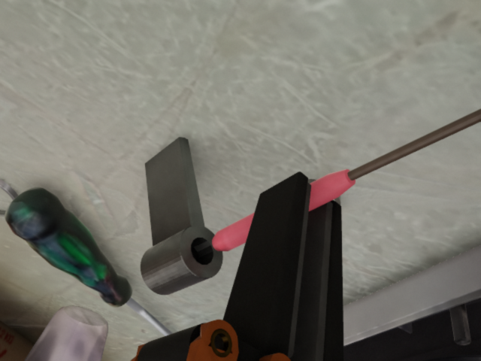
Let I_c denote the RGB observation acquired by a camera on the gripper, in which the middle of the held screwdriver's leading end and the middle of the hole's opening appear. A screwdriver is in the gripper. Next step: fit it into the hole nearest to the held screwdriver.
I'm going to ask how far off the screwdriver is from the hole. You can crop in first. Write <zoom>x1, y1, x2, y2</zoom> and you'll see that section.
<zoom>150, 190, 250, 290</zoom>
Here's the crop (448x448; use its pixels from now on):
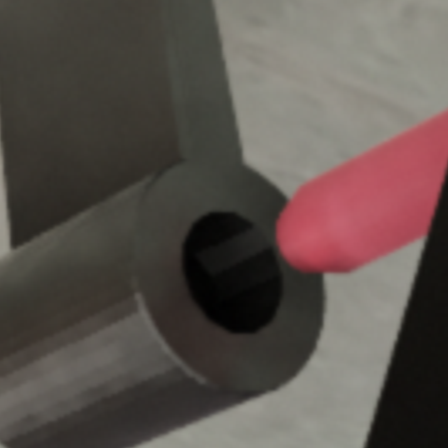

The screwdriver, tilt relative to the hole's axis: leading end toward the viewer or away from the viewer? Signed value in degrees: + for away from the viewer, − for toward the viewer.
-0.5

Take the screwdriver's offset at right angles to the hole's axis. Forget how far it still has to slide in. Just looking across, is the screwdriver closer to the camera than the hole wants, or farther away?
farther away

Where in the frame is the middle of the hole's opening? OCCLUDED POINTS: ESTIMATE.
(233, 271)

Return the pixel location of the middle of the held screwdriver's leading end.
(302, 239)

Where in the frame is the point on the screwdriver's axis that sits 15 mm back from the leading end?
(404, 190)

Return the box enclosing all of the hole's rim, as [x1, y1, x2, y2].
[182, 211, 281, 333]

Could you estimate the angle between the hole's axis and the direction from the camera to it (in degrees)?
42.8°

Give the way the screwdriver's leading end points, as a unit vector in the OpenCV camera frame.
[-0.68, 0.40, 0.62]

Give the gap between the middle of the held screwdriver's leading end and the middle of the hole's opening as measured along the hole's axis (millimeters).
6 mm

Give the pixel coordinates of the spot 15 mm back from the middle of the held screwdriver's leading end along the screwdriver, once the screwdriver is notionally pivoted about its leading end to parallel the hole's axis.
(403, 191)

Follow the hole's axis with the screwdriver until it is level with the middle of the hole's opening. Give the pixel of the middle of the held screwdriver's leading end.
(264, 257)
